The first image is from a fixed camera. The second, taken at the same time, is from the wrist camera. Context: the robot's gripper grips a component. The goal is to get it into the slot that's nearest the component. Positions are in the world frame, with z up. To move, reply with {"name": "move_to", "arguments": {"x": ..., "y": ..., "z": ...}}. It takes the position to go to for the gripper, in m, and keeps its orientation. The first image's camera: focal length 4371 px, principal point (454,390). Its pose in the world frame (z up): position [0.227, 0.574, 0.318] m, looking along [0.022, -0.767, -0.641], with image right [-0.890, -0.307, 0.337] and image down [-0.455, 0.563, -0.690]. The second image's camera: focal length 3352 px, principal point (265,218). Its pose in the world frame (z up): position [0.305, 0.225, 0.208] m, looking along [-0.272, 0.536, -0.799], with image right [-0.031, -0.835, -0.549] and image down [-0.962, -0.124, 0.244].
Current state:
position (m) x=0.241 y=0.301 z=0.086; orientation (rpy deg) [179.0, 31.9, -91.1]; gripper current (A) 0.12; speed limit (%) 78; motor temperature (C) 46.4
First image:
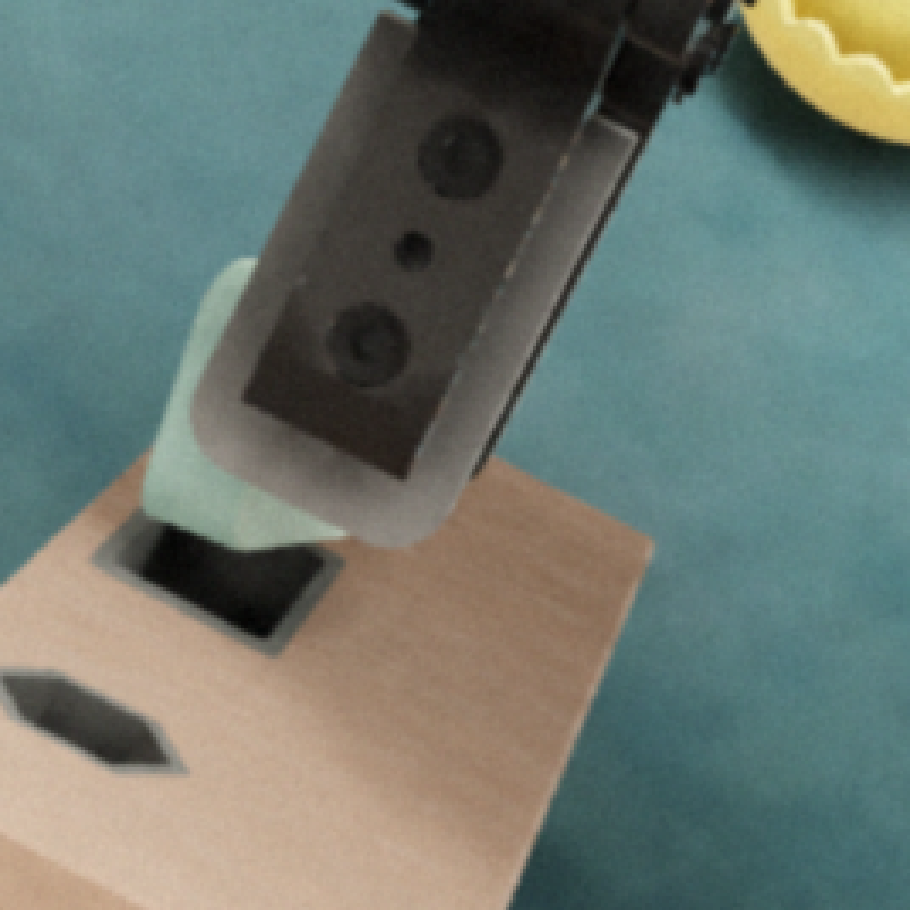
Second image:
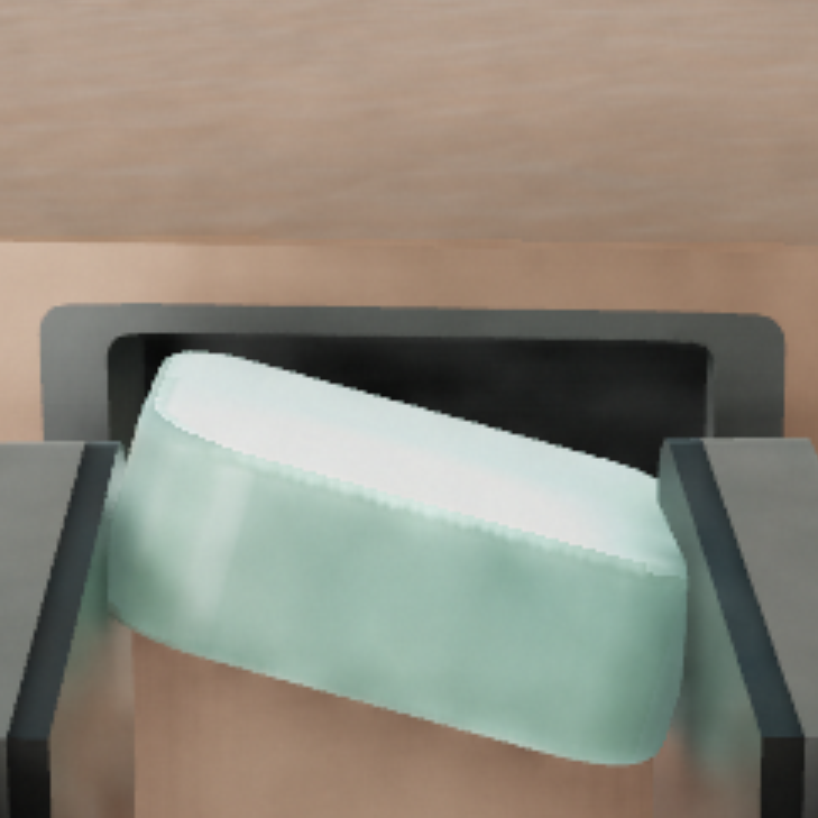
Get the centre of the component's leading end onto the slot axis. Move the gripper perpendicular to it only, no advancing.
{"name": "move_to", "arguments": {"x": 0.242, "y": 0.301, "z": 0.086}}
